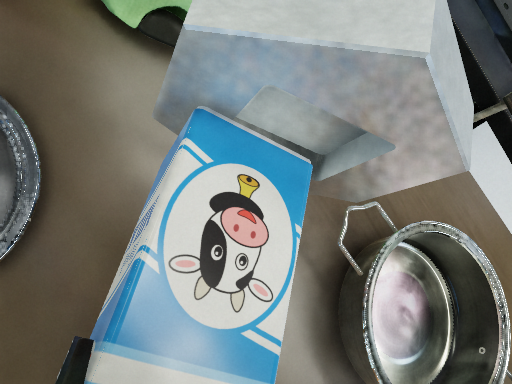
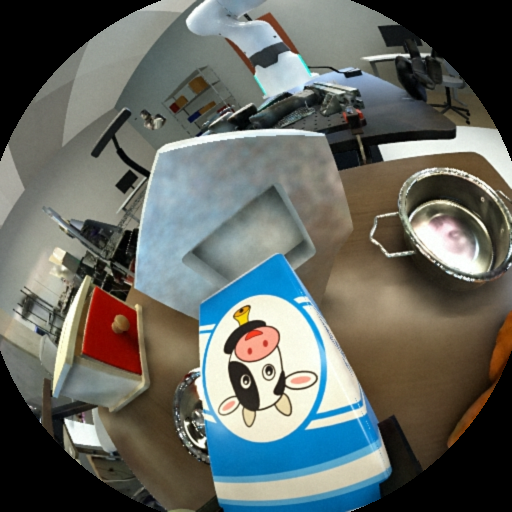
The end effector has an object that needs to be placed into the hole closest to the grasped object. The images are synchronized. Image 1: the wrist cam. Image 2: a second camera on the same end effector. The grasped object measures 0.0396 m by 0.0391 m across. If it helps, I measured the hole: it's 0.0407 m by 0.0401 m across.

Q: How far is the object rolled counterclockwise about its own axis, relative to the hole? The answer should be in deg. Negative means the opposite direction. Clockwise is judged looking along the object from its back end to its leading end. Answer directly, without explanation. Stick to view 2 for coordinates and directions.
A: -1
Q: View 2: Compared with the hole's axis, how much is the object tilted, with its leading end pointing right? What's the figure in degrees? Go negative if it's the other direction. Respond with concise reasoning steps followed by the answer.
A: Leading end at (261, 302)
50 mm back along its center line: (298, 417)
If it were straight, that would be at (314, 411)
The difference has a component of 14.6 px left
At about 3.22 px/mm, that's 14.6 / 3.22 = 4.5 mm
Its back end leans asin(4.5 / 50) = 5° that way, so its leading end points right
=> 5
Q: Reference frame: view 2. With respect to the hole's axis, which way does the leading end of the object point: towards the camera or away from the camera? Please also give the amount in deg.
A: 9° away
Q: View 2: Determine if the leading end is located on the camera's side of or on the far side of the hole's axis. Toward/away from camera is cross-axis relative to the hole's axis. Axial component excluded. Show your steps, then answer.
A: View 2: leading end at (261, 302), hole at (258, 255)
View 1: leading end at (234, 158), hole at (297, 142)
Let g be the gap along the axis, d the offset away from view 2's camera, and s the offset to the right in view 2
s ≈ -7.2 mm
In view 2 it looks 18.3 mm out along the axis: 0.7 g + 0.72 d + 0.05 s = 18.3
In view 1 it looks -19.3 mm across the axis (right is positive): -0.62 d + 0.78 s = -19.3
Solving: g = 4.0 mm, d = 22.1 mm
=> far side
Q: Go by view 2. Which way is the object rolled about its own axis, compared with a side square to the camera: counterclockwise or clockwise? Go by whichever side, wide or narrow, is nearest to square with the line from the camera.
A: counterclockwise
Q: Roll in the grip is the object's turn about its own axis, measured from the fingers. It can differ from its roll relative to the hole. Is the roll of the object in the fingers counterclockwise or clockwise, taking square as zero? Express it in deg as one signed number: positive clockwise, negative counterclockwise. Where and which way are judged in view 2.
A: 1
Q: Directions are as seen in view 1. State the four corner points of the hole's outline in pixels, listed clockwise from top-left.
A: (266, 81), (399, 147), (317, 182), (215, 139)
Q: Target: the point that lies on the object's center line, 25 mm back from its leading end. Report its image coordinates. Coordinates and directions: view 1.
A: (213, 226)
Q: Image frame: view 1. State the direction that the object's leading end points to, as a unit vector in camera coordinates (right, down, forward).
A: [0.22, -0.85, 0.48]
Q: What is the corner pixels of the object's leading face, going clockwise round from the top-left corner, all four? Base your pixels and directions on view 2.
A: (197, 301), (277, 248), (313, 300), (249, 336)
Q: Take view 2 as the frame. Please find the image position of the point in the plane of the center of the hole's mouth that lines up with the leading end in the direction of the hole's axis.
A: (257, 295)
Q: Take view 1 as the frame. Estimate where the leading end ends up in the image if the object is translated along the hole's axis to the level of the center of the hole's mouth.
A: (237, 147)
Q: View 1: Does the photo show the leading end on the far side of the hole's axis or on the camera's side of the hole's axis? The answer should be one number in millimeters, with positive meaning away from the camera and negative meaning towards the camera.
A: 14.4
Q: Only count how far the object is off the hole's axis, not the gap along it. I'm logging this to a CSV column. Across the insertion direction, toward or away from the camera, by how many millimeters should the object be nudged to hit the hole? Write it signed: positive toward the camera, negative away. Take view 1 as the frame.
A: 14.4
